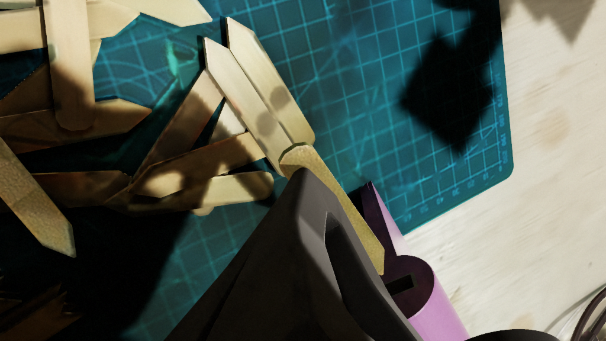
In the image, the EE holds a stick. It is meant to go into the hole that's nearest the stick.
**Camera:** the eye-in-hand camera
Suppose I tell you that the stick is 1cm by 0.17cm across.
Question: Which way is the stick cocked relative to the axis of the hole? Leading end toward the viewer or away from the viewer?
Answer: Away
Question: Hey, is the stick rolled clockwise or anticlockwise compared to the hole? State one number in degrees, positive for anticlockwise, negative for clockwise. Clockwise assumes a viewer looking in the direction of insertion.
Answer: 11
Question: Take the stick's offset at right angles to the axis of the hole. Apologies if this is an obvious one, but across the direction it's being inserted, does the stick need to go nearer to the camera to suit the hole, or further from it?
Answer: further
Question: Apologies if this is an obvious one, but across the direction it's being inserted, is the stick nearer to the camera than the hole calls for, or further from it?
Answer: nearer
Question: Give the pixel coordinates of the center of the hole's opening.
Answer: (392, 288)
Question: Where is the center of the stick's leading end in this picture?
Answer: (381, 272)
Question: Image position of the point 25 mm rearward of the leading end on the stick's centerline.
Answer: (346, 225)
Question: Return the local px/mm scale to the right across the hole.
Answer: 3.1
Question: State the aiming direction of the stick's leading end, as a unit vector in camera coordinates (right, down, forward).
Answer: [0.49, 0.66, 0.57]
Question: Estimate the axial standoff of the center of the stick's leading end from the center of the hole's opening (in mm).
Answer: 10.0
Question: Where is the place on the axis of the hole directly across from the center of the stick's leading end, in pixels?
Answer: (379, 268)
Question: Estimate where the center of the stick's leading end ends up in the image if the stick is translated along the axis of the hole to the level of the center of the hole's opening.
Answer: (394, 292)
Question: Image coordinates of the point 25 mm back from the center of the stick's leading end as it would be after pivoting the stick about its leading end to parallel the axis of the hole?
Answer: (346, 217)
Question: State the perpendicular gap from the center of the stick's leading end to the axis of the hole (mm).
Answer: 2.1
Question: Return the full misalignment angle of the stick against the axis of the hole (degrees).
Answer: 7
